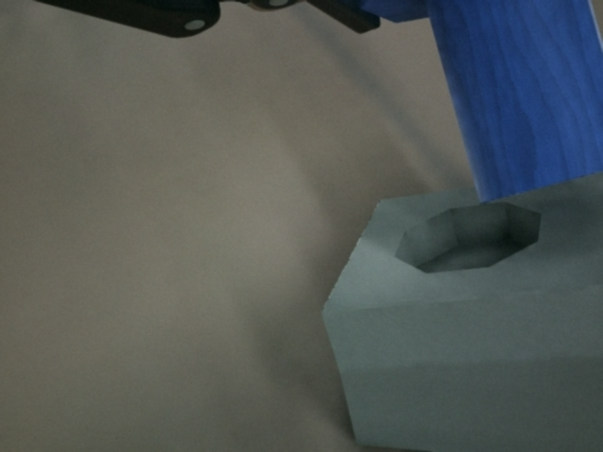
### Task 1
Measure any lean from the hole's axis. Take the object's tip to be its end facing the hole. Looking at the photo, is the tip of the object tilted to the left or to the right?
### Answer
To the right.
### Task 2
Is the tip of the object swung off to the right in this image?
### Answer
Yes.
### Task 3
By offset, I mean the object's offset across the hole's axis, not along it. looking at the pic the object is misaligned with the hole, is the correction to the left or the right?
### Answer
to the left
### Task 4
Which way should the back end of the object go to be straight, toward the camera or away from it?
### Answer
Toward the camera, by 23°.
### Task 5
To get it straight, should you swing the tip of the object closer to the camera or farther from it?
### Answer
farther
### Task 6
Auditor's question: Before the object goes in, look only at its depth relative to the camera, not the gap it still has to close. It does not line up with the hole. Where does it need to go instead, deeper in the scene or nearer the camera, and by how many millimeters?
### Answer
Deeper in the scene, 2.2 mm
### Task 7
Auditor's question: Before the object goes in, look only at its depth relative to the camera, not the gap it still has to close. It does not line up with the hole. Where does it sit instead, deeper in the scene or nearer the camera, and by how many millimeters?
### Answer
Nearer the camera, 2.2 mm
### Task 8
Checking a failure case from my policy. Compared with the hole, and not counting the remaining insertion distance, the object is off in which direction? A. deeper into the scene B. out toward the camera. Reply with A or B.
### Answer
B
